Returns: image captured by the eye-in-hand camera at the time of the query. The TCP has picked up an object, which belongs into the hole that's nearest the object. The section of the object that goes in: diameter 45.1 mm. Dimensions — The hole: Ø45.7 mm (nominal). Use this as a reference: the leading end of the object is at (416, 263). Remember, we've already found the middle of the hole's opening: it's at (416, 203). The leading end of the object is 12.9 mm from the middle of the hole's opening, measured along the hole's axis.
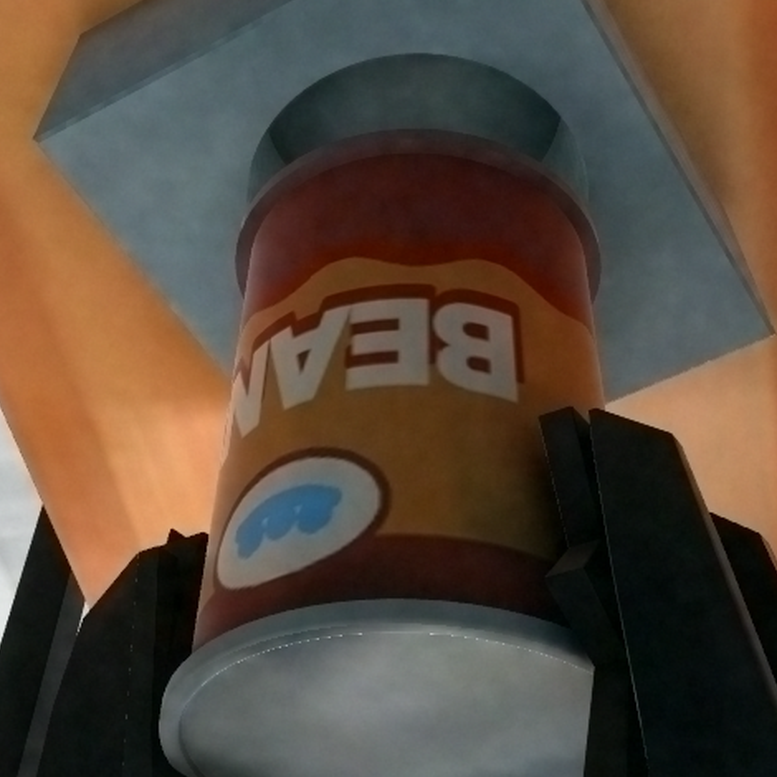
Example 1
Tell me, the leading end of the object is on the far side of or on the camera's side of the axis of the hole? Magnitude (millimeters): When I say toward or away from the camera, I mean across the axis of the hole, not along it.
Far side, 0.1 mm
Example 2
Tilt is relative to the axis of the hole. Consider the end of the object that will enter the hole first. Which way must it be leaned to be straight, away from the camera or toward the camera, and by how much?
Away from the camera, 10°
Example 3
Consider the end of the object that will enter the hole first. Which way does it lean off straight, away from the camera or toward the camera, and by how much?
Toward the camera, 10°
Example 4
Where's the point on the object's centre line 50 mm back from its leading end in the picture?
(414, 668)
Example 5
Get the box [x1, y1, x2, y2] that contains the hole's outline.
[246, 53, 587, 335]
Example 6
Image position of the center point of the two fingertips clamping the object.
(409, 552)
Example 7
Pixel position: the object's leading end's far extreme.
(422, 378)
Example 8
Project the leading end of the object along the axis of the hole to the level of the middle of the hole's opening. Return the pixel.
(414, 203)
